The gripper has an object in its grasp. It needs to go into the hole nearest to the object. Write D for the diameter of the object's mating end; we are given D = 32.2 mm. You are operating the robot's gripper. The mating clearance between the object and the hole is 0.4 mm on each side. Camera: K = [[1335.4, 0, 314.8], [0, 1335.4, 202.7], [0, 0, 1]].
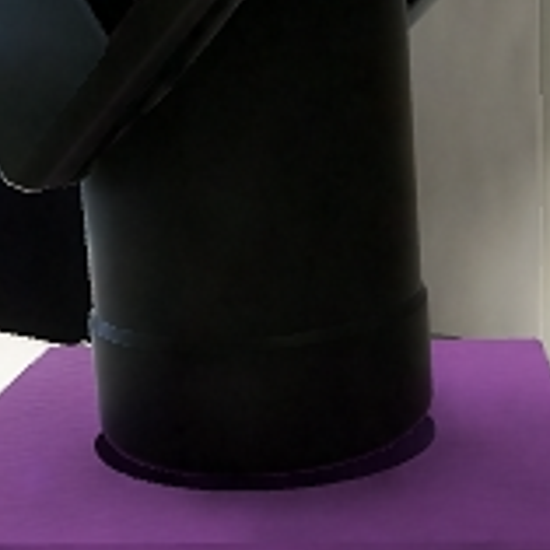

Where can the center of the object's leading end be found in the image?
[268, 421]
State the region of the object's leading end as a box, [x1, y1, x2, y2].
[103, 370, 431, 486]
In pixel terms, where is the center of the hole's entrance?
[266, 431]
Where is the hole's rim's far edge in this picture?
[264, 385]
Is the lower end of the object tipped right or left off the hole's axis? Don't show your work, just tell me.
Right
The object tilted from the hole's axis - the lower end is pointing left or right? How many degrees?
2° right
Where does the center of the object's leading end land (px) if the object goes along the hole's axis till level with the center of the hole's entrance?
[269, 432]
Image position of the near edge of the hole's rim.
[268, 491]
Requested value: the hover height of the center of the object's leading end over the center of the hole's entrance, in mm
1.0
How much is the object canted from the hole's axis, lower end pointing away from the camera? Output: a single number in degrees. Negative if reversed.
3
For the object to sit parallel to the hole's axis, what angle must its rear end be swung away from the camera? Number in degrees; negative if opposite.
3
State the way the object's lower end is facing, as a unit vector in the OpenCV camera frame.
[0.07, 0.98, 0.18]
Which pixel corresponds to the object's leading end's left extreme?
[103, 435]
